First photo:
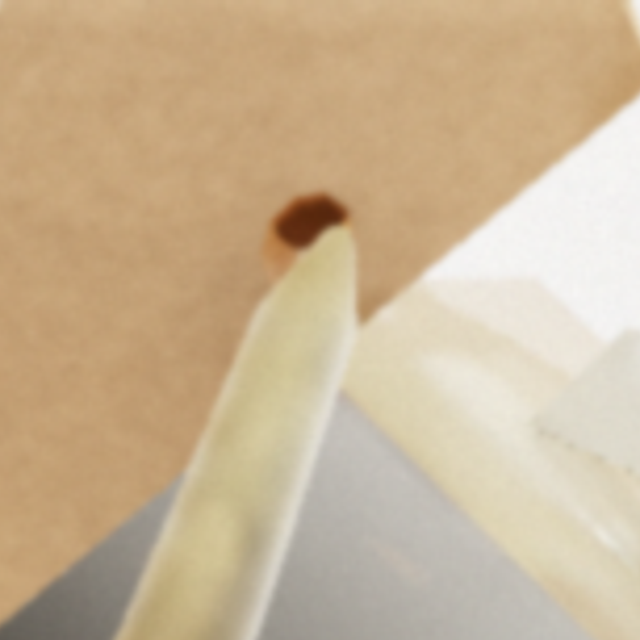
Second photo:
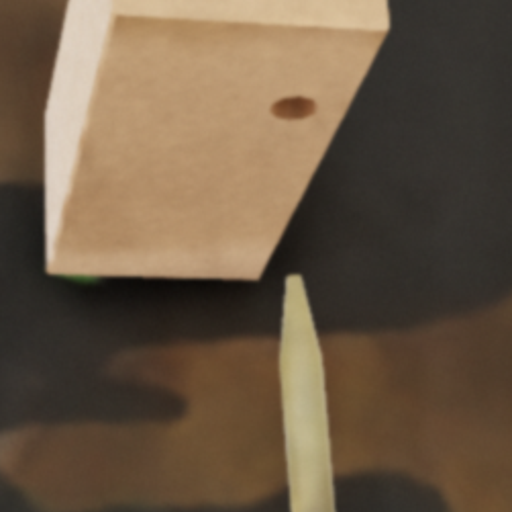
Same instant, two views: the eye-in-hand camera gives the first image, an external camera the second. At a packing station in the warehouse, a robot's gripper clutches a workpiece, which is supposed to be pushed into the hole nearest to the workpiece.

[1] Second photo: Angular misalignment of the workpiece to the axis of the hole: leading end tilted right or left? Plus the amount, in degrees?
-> 1 degree left
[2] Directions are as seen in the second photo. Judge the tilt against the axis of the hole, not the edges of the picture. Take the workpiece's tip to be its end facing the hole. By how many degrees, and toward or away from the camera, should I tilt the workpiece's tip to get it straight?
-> 13 degrees, away from the camera.
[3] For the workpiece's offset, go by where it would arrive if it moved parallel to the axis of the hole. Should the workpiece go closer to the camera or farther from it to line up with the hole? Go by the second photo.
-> Farther
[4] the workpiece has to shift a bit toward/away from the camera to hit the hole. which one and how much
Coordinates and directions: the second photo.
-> away, 5.9 mm
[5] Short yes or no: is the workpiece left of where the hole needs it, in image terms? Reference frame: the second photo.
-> Yes
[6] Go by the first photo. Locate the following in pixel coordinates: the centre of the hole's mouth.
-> (306, 246)
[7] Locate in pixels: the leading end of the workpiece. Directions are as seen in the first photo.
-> (335, 242)
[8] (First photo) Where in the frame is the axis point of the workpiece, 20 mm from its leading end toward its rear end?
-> (274, 411)
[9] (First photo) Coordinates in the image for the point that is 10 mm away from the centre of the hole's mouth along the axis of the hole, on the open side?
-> (303, 275)
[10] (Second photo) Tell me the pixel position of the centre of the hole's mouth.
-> (294, 108)
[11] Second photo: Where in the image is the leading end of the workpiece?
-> (293, 276)
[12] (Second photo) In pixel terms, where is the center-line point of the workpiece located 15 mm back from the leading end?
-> (303, 381)
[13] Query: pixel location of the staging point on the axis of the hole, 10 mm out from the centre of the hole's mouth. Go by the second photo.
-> (298, 167)
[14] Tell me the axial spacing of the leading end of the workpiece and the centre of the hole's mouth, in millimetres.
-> 30.2
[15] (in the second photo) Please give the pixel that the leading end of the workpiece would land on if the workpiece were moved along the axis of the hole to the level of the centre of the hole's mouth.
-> (279, 90)
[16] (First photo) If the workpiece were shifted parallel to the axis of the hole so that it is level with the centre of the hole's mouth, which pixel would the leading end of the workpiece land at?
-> (340, 157)
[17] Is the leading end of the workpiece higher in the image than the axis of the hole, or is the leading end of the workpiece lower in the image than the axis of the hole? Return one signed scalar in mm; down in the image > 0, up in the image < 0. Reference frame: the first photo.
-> -6.1
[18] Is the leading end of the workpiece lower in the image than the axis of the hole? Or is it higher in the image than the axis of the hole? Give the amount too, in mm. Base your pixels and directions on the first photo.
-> 6.1 mm higher
